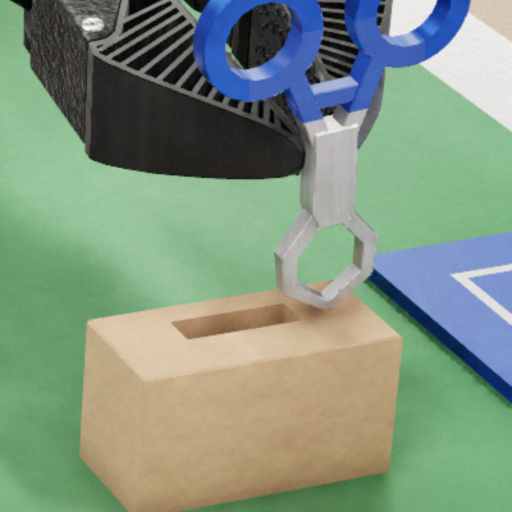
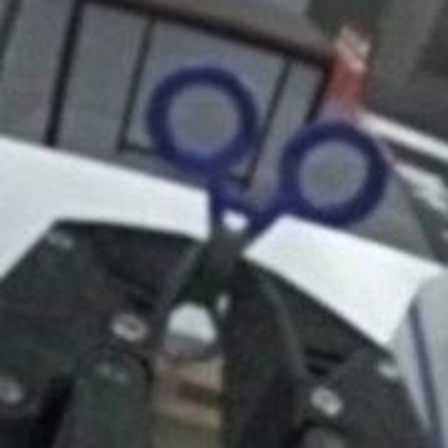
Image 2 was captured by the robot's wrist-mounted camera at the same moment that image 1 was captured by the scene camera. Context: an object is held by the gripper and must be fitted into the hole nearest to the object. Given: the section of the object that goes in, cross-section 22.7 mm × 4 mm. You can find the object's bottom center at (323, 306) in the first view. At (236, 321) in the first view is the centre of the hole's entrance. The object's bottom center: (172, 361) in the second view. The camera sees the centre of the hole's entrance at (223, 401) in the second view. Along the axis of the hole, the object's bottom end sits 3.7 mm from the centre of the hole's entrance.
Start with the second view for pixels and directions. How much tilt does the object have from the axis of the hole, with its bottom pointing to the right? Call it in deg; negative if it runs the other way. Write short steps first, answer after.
Bottom at (172, 361)
50 mm back along its center line: (239, 213)
If it were straight, that would be at (220, 212)
The difference has a component of 17.4 px to the right
At about 4.05 px/mm, that's 17.4 / 4.05 = 4.3 mm
Its top leans asin(4.3 / 50) = 5° that way, so its bottom points to the left
So: -5

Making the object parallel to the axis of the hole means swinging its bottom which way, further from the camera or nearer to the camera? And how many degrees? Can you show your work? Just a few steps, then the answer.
If it were straight, the object would be seen about 49° from end-on
It's seen about 53° from end-on
Its top leans 53 - 49 = 4° further from the camera, so its bottom points nearer to the camera
So: 4 degrees further

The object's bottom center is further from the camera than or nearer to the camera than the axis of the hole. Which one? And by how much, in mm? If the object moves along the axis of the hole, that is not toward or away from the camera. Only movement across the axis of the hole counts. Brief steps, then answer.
The second view: bottom at (172, 361), hole at (223, 401)
The first view: bottom at (323, 306), hole at (236, 321)
Let g be the gap along the axis, d the offset away from the second view's camera, and s the offset to the right in the second view
s ≈ -18.1 mm
In the second view it looks 4.8 mm out along the axis: 0.73 g + 0.68 d + 0.05 s = 4.8
In the first view it looks 4.6 mm out along the axis: 0.89 g - 0.42 d - 0.17 s = 4.6
Solving: g = 3.8 mm, d = 4.3 mm
So: 4.3 mm further
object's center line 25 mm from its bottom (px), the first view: (327, 205)
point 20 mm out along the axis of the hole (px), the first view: (242, 236)
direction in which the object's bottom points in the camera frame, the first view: [0.02, 0.84, 0.54]
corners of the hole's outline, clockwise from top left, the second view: (180, 379), (268, 403), (268, 423), (176, 399)
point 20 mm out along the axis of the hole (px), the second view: (245, 351)
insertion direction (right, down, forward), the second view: [-0.26, 0.81, 0.52]
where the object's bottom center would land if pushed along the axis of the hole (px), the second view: (169, 370)
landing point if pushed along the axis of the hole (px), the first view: (322, 322)
